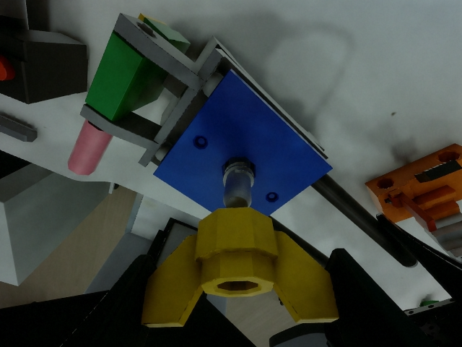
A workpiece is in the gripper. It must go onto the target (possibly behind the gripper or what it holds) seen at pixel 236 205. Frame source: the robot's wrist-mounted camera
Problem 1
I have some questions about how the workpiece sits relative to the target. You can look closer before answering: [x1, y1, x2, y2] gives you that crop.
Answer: [140, 150, 320, 330]
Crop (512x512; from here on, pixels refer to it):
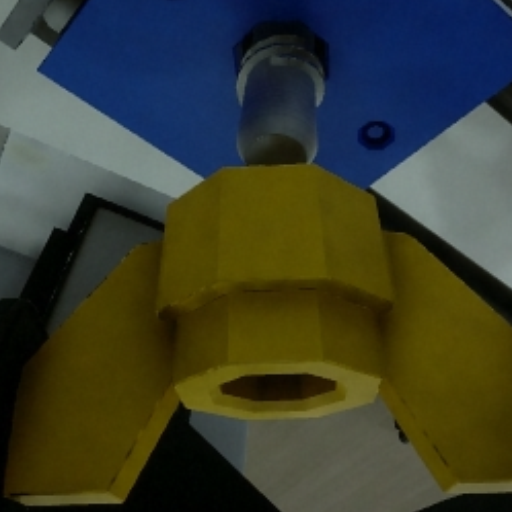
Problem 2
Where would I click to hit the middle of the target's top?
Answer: [275, 158]
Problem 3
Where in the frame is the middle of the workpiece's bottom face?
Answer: [271, 218]
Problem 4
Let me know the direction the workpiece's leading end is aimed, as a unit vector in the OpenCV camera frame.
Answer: [-0.02, -0.71, 0.70]
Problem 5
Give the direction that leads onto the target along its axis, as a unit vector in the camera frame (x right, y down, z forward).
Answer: [0.07, -0.52, 0.85]
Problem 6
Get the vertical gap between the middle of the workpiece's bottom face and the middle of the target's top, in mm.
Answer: 12 mm
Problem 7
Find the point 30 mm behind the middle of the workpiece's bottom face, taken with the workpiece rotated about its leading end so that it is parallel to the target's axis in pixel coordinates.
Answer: [260, 397]
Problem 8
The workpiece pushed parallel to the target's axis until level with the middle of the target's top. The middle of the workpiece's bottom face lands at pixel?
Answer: [275, 170]
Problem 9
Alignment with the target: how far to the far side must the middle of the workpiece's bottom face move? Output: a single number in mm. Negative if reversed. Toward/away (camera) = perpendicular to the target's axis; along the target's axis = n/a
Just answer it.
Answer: -3
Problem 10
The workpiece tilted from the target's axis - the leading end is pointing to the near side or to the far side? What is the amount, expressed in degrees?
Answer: near side, 14°
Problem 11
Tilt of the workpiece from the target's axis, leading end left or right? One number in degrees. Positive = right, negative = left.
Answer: -5
